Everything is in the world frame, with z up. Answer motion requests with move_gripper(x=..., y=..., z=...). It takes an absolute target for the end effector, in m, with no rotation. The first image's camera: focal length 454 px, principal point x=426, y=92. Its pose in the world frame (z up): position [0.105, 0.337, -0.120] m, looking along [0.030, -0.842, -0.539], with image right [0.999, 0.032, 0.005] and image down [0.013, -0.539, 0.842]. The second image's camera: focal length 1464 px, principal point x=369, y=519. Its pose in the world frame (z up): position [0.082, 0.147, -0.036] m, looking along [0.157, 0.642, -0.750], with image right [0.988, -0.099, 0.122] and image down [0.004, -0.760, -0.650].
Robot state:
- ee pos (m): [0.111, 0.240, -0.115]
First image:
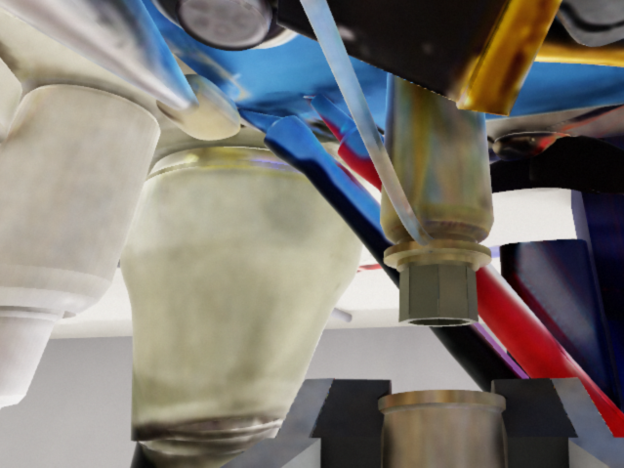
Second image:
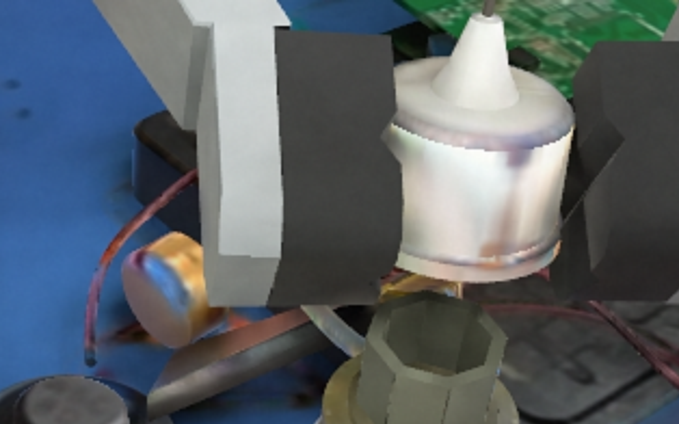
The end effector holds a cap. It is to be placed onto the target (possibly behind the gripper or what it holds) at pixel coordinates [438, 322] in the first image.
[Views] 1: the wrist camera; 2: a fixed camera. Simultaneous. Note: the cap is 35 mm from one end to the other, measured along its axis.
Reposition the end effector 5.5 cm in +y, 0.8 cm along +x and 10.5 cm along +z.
move_gripper(x=0.119, y=0.295, z=-0.010)
